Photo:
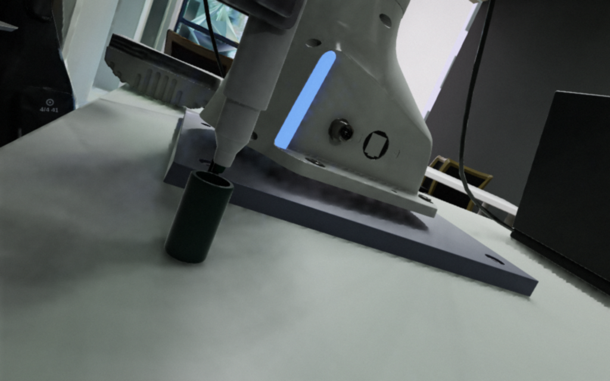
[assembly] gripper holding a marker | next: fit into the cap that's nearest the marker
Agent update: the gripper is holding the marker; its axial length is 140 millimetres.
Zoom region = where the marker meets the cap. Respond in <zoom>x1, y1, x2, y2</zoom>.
<zoom>150, 90, 270, 210</zoom>
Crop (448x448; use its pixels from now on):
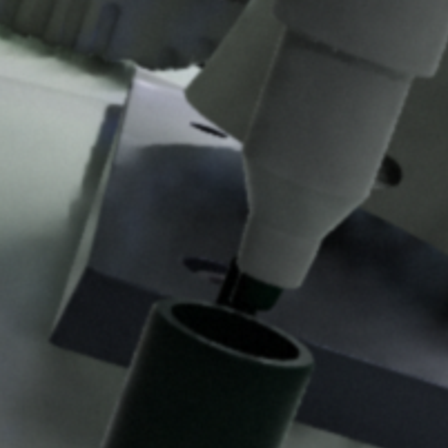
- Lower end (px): (255, 308)
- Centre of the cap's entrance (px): (235, 332)
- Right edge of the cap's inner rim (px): (300, 355)
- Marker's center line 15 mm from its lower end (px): (303, 179)
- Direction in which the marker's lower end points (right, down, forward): [-0.38, 0.88, 0.27]
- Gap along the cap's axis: 2 mm
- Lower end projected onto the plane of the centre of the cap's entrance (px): (248, 327)
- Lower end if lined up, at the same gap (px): (243, 313)
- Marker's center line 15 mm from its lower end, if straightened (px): (305, 178)

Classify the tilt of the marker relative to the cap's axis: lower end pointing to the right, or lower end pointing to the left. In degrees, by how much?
0.9 degrees right

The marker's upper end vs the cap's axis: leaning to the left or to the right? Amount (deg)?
0.9 degrees left

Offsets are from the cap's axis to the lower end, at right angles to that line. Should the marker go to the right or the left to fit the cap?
It should go to the left.

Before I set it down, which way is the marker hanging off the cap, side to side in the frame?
Right

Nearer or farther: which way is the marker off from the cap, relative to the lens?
Farther

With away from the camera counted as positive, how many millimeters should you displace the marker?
-4 mm

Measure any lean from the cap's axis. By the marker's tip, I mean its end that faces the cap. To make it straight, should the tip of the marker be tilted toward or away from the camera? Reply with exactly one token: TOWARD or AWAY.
TOWARD

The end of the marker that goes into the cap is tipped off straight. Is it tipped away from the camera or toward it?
away
